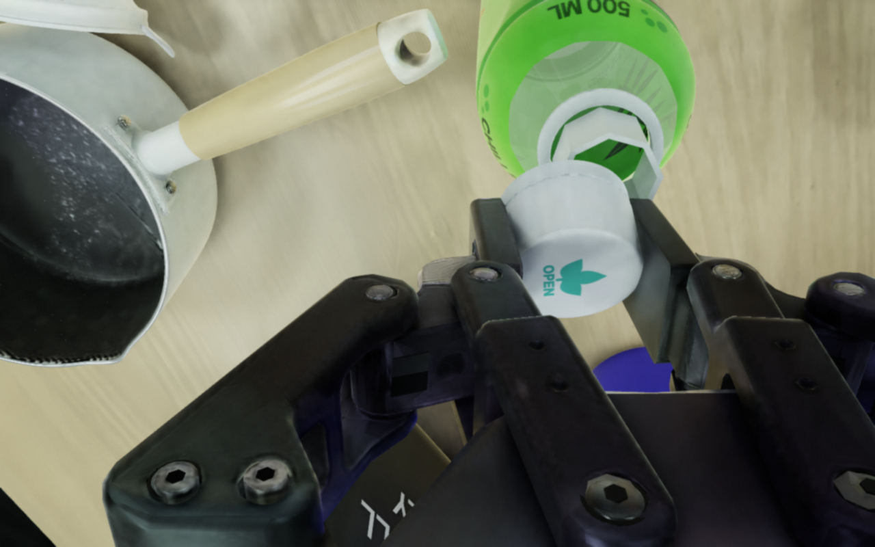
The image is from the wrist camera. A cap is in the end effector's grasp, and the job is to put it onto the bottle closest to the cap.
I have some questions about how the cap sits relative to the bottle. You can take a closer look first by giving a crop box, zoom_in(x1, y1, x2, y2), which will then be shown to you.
zoom_in(410, 130, 720, 440)
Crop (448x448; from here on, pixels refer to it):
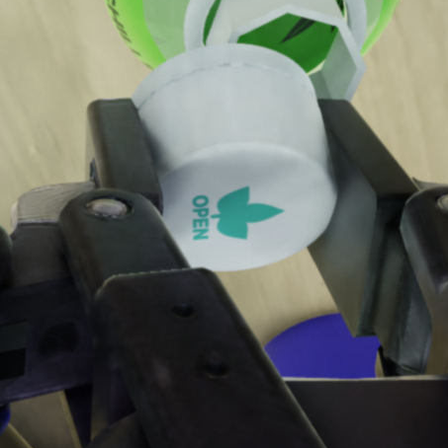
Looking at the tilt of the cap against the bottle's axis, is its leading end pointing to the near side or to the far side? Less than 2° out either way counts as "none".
Near side
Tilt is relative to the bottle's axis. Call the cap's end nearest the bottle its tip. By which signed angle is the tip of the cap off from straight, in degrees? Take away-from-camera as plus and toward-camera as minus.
-19°
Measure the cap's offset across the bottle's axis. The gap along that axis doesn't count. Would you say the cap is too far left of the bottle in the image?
Yes
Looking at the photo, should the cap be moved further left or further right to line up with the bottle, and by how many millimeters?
Further right, 12 mm
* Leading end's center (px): [219, 113]
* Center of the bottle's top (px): [288, 75]
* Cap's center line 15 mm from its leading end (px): [231, 185]
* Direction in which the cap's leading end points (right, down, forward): [0.00, -0.78, 0.63]
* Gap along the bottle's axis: 9 mm
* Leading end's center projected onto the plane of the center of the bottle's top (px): [215, 87]
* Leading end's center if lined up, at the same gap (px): [295, 100]
